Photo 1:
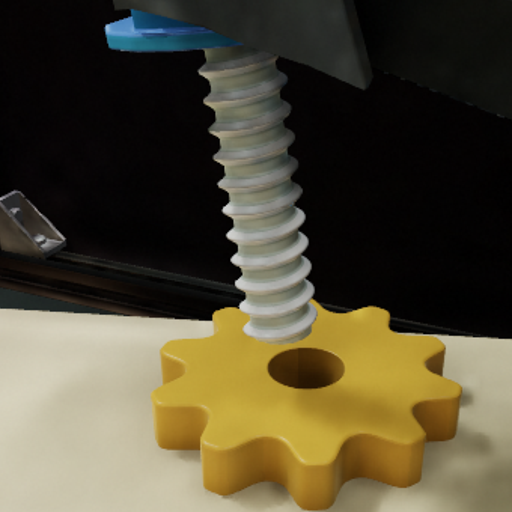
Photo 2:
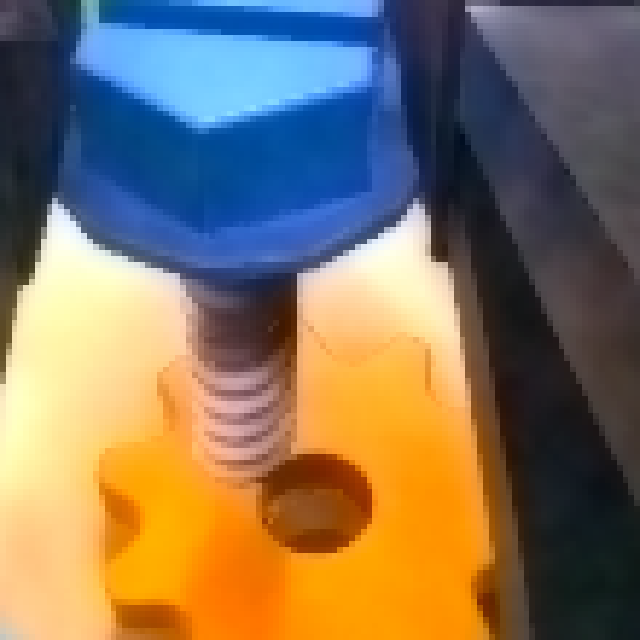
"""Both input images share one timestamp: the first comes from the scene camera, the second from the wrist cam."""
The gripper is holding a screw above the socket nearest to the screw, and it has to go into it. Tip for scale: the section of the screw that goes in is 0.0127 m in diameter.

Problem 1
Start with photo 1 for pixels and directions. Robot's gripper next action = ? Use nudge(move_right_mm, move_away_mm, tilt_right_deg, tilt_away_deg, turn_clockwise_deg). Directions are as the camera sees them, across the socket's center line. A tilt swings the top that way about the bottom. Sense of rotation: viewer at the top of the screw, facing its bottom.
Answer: nudge(4.8, 7.0, 8, -3, 0)
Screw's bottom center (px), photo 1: (277, 332)
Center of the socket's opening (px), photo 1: (306, 367)
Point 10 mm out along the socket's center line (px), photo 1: (307, 317)
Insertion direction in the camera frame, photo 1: [-0.04, 0.86, 0.51]
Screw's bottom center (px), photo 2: (244, 447)
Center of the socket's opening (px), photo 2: (315, 502)
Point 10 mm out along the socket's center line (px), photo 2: (318, 464)
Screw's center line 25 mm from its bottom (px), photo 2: (240, 299)
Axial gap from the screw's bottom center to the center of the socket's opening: 11.0 mm
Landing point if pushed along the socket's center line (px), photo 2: (245, 489)
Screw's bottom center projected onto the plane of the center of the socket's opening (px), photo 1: (278, 389)
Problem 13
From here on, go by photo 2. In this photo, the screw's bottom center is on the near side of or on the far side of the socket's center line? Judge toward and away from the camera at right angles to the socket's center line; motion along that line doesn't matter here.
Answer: Far side
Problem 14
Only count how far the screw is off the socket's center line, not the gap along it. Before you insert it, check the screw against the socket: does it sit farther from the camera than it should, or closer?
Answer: Farther
